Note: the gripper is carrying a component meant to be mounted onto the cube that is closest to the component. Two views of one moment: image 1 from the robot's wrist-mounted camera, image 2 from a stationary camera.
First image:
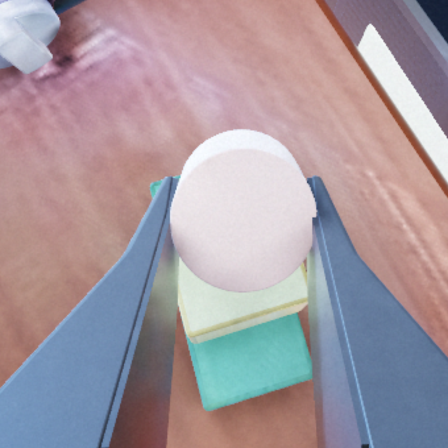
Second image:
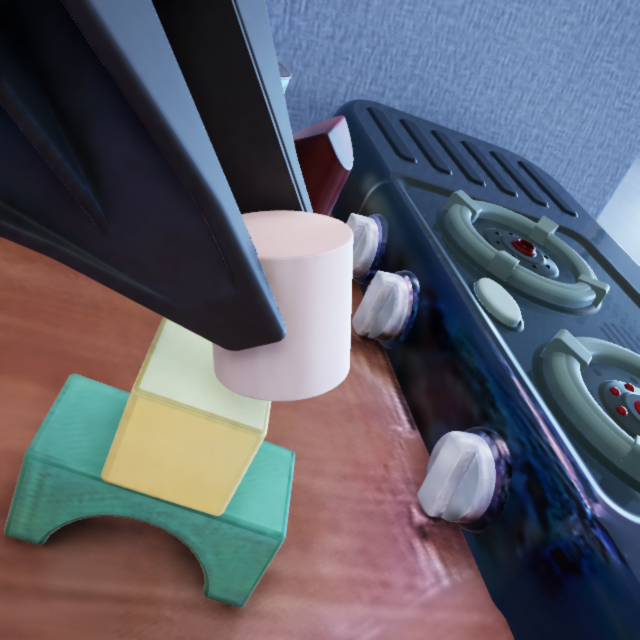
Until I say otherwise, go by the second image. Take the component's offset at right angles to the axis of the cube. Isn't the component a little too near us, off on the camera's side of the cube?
Yes
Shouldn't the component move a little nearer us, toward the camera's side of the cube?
No
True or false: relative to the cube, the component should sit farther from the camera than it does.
True
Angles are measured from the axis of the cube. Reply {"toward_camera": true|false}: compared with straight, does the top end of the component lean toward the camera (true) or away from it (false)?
{"toward_camera": false}
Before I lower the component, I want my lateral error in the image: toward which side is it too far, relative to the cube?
The right.
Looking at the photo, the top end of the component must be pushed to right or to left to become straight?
right
